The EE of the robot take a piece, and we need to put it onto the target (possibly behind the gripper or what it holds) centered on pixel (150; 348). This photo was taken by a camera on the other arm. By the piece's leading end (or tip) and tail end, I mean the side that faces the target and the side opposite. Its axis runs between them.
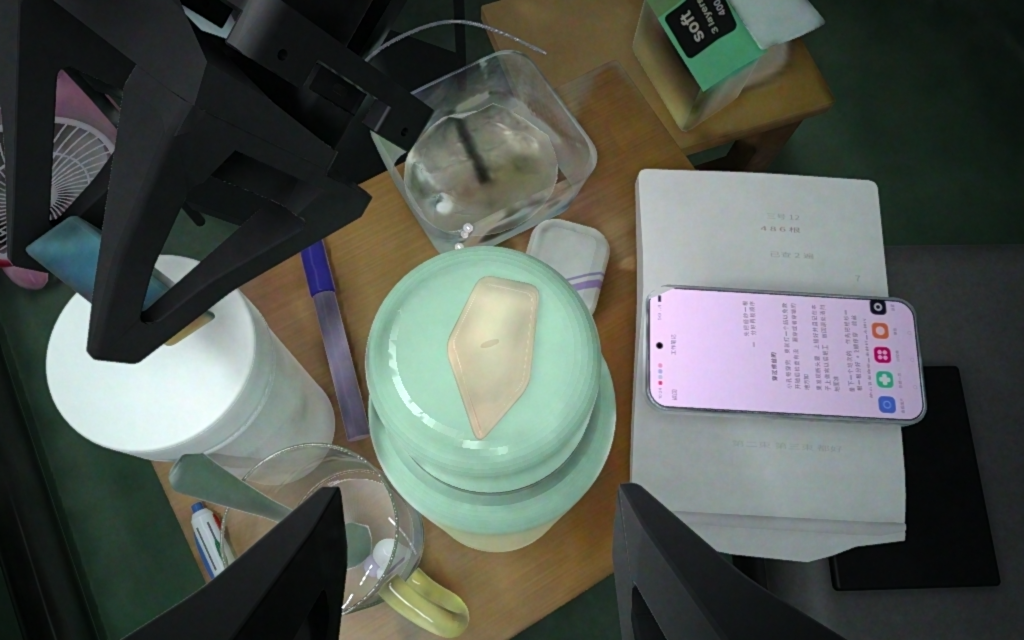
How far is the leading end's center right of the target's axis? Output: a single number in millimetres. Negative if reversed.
12.1

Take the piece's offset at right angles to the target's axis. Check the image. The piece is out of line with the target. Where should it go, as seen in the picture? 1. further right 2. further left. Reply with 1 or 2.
2

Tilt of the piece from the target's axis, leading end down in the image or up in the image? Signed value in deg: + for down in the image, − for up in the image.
-1

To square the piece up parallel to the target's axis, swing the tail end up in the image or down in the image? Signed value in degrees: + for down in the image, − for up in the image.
-1

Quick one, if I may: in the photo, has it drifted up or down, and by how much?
Up, 7.8 mm

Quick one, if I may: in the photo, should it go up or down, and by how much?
Down, 7.8 mm

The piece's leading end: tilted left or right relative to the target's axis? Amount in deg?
9° right

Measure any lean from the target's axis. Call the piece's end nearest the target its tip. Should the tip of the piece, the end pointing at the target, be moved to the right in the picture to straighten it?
No
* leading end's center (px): x=149, y=297
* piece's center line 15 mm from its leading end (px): x=119, y=281
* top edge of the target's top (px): x=163, y=253
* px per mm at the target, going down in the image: 2.8
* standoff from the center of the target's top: 33.3 mm
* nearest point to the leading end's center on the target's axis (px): x=105, y=321
